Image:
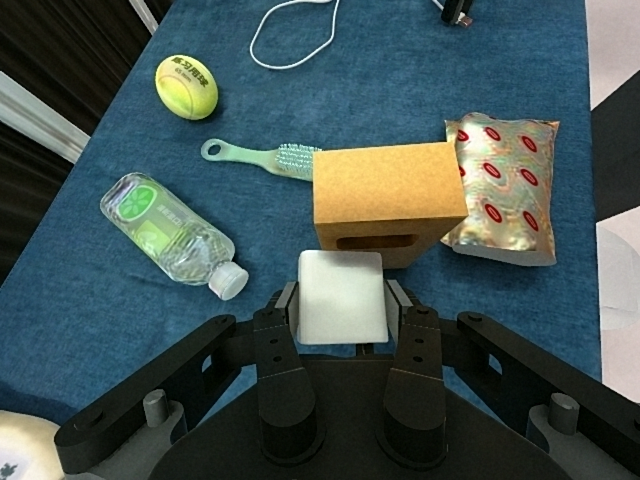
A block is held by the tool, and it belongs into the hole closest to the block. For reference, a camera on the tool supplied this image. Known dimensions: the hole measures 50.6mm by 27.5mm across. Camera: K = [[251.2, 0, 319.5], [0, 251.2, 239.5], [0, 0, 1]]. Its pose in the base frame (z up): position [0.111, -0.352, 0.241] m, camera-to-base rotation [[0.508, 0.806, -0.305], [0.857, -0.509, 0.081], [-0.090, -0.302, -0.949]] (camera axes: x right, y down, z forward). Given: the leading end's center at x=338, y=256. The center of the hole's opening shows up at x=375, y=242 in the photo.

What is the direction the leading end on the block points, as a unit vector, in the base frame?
[-0.87, 0.50, 0.00]
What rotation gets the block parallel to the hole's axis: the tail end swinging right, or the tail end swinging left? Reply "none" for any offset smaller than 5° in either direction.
none
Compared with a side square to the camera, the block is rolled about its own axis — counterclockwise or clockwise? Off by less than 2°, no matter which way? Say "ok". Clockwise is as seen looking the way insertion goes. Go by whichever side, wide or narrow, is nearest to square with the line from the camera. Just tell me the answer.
Clockwise
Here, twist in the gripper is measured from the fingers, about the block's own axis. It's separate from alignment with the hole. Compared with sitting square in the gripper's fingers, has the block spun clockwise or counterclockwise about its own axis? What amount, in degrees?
14° clockwise
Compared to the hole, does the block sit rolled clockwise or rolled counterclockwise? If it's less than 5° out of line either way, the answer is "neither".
Clockwise
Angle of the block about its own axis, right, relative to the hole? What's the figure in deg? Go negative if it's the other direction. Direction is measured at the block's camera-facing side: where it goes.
+15
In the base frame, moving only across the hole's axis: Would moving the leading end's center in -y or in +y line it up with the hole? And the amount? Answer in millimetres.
21 mm +y
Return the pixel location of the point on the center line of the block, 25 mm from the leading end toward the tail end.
x=340, y=296
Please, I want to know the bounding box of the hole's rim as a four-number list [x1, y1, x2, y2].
[335, 233, 422, 250]
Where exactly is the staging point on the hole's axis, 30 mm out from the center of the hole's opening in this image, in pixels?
x=380, y=290
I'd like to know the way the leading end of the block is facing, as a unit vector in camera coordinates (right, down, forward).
[-0.01, -0.95, 0.30]
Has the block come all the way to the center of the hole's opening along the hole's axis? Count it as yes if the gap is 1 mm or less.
No
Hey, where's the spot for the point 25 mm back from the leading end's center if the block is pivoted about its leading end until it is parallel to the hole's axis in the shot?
x=340, y=296
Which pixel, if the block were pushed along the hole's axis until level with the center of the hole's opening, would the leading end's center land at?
x=338, y=244
